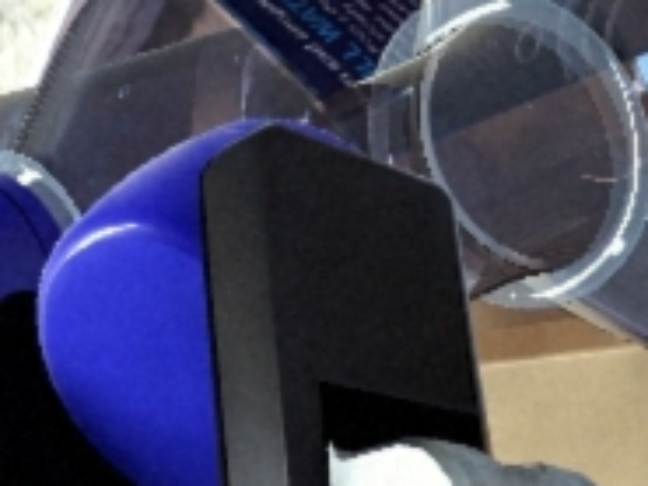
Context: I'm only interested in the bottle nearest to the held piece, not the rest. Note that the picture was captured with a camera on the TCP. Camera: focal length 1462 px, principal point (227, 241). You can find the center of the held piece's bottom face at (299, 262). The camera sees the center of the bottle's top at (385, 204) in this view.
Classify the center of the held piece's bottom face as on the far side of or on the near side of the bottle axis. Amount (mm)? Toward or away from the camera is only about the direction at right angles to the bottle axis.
Far side, 6 mm
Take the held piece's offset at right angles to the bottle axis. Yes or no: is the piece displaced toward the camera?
No
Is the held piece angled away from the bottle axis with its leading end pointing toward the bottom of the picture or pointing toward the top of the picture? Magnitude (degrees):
Up, 10°
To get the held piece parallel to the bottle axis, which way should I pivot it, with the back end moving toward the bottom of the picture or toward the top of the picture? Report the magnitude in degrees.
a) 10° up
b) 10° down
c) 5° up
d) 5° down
a
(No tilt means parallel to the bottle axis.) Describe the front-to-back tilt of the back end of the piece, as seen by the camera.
Leaning toward the camera
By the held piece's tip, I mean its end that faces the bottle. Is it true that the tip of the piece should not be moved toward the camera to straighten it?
No
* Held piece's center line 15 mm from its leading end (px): (211, 338)
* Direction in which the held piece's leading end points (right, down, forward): [0.53, -0.42, 0.74]
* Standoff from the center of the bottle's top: 7 mm
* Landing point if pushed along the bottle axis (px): (349, 239)
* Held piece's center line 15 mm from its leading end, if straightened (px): (183, 316)
